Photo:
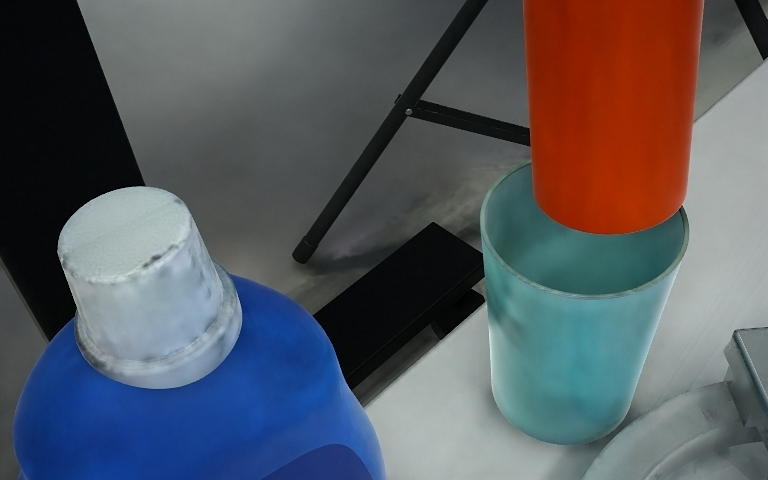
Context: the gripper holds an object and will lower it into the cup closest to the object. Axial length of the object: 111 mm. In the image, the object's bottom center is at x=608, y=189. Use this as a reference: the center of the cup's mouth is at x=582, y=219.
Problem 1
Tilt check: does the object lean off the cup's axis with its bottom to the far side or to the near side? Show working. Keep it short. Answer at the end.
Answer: Bottom at x=608, y=189
30 mm back along its center line: x=610, y=73
If it were straight, that would be at x=625, y=82
The difference has a component of 8.5 px to the far side
At about 2.9 px/mm, that's 8.5 / 2.9 = 2.9 mm
Its top leans asin(2.9 / 30) = 6° that way, so its bottom points to the near side
So: near side

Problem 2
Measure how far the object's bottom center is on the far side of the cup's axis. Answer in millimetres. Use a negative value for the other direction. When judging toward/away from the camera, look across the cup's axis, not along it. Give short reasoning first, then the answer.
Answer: Bottom at x=608, y=189, cup at x=582, y=219
Gap along the axis ≈ 4.4 mm
Pushed straight in, it lands at x=606, y=203
Its miss has a component of 18.9 px to the far side
Scale that way ≈ 3.02 px/mm
Offset = 18.9 / 3.02 = 6.3 mm
So: +6.3
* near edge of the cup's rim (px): x=571, y=292
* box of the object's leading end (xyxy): [533, 147, 686, 237]
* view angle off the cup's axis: 45°
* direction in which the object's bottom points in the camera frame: [0.14, 0.77, 0.63]
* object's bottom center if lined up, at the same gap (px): x=584, y=205
